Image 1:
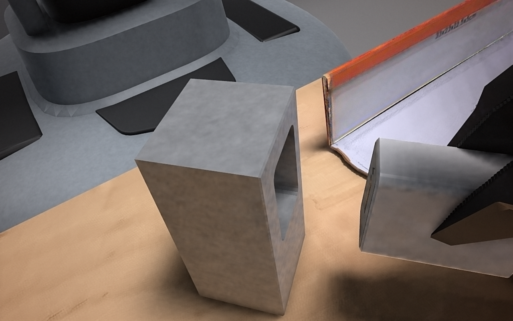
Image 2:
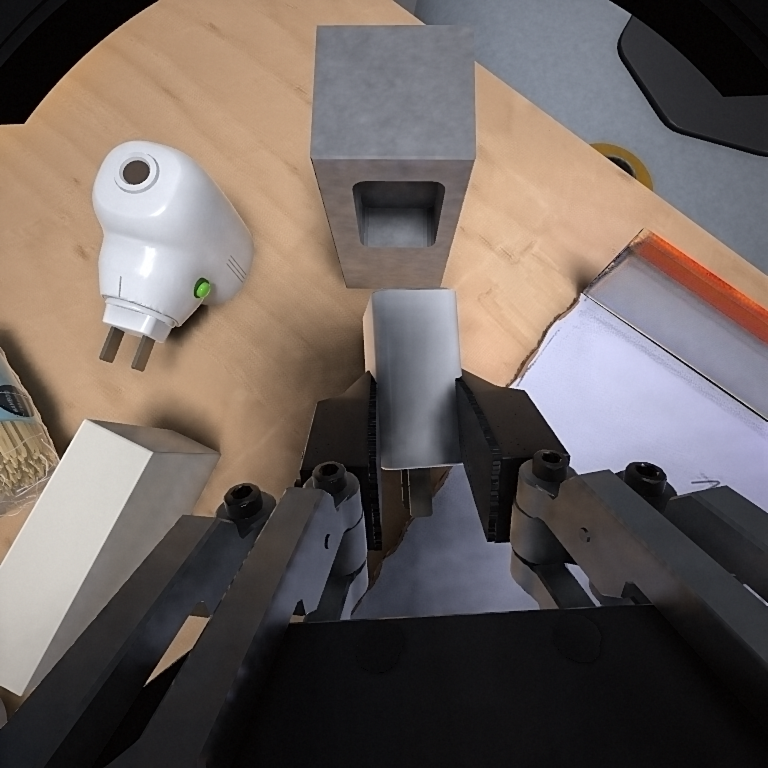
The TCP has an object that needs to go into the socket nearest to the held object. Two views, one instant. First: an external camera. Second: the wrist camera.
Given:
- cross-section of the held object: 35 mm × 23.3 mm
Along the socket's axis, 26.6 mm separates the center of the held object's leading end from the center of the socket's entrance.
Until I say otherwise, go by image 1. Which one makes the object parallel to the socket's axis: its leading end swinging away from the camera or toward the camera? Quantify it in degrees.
away, 7 degrees
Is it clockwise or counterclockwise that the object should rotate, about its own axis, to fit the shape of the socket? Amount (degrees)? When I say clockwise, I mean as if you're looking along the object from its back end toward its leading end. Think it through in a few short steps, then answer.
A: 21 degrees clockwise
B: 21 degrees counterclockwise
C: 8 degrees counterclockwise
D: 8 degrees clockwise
Across its leading end, its midline runs from (358, 230) to (376, 153)
Matched to the socket, that would run from (359, 225) to (376, 159)
So it's rolled about 8° clockwise
Answer: C
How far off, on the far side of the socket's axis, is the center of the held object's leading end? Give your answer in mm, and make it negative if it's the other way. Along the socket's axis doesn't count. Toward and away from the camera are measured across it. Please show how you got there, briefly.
Image 1: leading end at (366, 195), socket at (287, 184)
Image 2: leading end at (404, 303), socket at (398, 218)
Let g be the gap along the axis, d the offset away from image 1's camera, and s the offset downward in image 1
s ≈ -0.5 mm
In image 1 it looks 26.6 mm out along the axis: 0.98 g + 0.21 d = 26.6
In image 2 it looks 2.3 mm across the axis (right is positive): 0.64 d - 0.77 s = 2.3
Solving: g = 26.5 mm, d = 3.0 mm
Answer: 3.0
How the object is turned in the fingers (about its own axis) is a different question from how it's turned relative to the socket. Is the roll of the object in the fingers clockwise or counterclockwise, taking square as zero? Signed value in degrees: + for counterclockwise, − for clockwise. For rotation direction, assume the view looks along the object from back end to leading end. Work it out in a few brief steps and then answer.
Across its leading end, its midline runs from (358, 230) to (376, 153)
Square in the fingers, that would run from (358, 225) to (376, 158)
So it's rolled about 8° clockwise
Answer: -8
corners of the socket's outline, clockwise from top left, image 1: (293, 119), (298, 191), (282, 245), (272, 175)
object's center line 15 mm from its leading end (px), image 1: (413, 202)
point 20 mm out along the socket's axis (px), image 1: (346, 193)
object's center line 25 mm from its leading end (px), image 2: (409, 386)
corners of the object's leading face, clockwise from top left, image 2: (372, 286), (459, 285), (429, 316), (361, 318)
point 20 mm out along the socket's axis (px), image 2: (397, 280)
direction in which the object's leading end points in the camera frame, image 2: [-0.06, -1.00, 0.08]
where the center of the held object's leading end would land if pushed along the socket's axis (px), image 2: (405, 222)
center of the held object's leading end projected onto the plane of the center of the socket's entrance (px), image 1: (289, 183)
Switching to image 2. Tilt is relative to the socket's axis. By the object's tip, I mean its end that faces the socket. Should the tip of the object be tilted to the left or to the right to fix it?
The tip should be tilted to the right.
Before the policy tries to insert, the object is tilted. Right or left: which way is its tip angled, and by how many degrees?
Left, 4 degrees
